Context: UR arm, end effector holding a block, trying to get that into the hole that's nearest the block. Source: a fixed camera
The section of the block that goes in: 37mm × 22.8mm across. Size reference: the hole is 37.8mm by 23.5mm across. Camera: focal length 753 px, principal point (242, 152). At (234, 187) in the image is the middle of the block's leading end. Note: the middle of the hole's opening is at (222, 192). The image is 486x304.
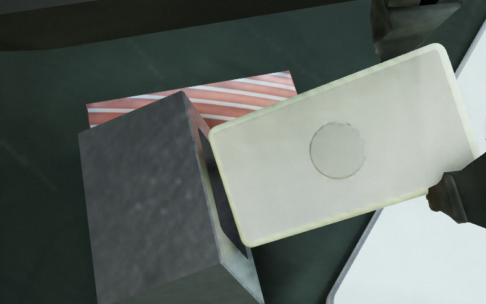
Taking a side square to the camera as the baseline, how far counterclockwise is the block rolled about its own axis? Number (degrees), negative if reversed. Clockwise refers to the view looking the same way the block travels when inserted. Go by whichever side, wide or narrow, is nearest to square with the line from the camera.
-3

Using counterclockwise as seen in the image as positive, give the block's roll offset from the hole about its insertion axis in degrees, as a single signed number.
29

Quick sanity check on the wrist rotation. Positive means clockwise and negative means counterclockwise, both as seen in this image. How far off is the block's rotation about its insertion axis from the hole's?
-29°

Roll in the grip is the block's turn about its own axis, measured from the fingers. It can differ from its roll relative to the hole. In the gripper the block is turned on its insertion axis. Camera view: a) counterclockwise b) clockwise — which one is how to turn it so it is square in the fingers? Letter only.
b

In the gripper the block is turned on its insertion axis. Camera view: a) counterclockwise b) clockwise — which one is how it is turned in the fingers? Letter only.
a

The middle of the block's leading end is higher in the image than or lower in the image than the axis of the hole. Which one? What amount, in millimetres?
higher, 0.3 mm

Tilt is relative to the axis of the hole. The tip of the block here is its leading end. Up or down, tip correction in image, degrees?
Down 3°

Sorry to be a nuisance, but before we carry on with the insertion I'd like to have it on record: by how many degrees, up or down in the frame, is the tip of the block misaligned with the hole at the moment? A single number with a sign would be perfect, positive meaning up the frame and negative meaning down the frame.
+3°

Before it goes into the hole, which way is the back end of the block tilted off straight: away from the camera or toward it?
The back end is tilted 8° toward the camera.

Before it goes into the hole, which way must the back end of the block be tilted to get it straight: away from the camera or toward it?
The back end must be tilted 8° away from the camera.

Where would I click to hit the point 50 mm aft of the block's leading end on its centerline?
(393, 135)

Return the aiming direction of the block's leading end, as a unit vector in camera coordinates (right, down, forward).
[-0.91, 0.31, 0.29]

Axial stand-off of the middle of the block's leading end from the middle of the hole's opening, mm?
4.0 mm

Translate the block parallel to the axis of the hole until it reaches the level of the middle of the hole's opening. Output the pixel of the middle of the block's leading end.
(222, 191)
